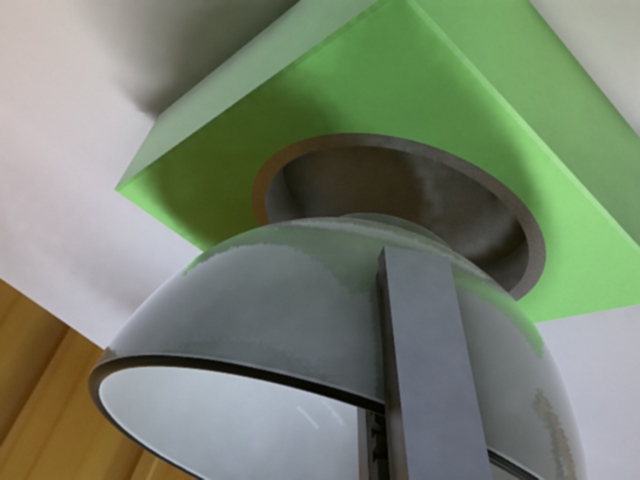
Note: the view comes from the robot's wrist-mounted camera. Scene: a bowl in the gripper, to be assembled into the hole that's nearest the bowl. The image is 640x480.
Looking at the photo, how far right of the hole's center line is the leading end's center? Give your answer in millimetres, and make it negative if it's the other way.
1

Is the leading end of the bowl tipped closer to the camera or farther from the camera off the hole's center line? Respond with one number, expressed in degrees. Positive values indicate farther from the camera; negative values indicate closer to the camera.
-0.2
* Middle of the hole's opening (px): (390,239)
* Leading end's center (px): (387,257)
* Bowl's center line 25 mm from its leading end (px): (364,336)
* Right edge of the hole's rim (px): (521,278)
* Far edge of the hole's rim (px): (372,300)
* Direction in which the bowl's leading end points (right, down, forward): [0.29, -0.80, 0.53]
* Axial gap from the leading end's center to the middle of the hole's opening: 6 mm
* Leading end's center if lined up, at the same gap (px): (385,256)
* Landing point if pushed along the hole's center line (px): (392,240)
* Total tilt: 0.3°
